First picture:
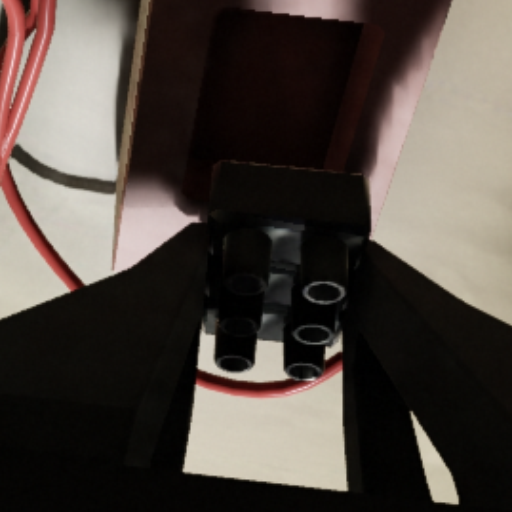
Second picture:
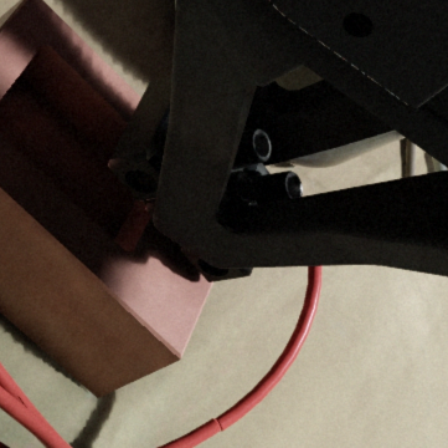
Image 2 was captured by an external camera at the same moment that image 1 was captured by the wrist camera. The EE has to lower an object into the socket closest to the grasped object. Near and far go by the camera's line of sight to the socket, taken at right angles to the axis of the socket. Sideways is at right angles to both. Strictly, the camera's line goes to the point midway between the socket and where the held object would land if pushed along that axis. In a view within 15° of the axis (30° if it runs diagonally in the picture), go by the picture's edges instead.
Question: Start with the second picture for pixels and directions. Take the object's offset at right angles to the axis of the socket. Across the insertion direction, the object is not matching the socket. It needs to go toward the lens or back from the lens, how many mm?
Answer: Toward the lens, 8 mm.
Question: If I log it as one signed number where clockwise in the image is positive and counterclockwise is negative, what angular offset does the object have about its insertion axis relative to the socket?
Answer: -6°
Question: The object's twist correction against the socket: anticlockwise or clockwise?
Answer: The twist correction is clockwise.
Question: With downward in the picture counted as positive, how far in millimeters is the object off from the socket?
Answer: +14 mm
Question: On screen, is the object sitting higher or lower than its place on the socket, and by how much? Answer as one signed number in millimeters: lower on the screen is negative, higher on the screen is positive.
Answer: -14 mm
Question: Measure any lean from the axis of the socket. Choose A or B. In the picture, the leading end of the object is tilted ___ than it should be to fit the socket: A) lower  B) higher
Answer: B
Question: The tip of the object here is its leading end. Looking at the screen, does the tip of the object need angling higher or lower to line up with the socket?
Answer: Lower
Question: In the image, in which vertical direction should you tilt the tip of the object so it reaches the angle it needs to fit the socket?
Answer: Down
